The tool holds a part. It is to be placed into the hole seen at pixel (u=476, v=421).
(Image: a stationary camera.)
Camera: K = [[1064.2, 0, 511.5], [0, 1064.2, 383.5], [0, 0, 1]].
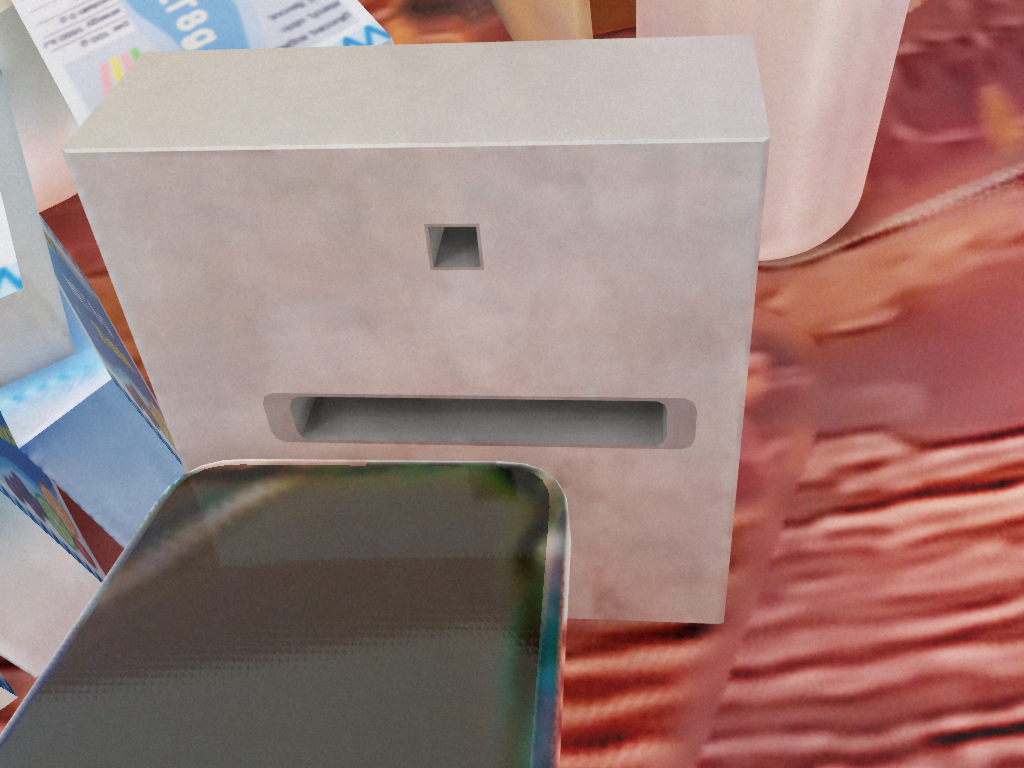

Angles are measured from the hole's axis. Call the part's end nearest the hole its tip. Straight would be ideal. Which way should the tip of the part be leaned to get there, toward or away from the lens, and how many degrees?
Toward the lens, 3°
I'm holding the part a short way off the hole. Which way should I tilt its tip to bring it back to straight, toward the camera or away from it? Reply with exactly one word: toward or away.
toward
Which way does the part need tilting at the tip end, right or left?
Left
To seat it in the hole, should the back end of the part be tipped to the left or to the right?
right
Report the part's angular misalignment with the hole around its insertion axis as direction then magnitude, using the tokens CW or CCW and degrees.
CCW 3
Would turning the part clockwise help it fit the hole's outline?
Yes.
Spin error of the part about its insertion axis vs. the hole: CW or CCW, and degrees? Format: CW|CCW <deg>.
CCW 3
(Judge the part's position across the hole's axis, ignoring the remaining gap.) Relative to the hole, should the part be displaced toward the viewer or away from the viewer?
Away from the viewer
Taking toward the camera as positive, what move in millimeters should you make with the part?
-4 mm
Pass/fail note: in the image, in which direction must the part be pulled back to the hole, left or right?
Right
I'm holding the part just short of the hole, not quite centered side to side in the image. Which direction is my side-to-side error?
Leftward.
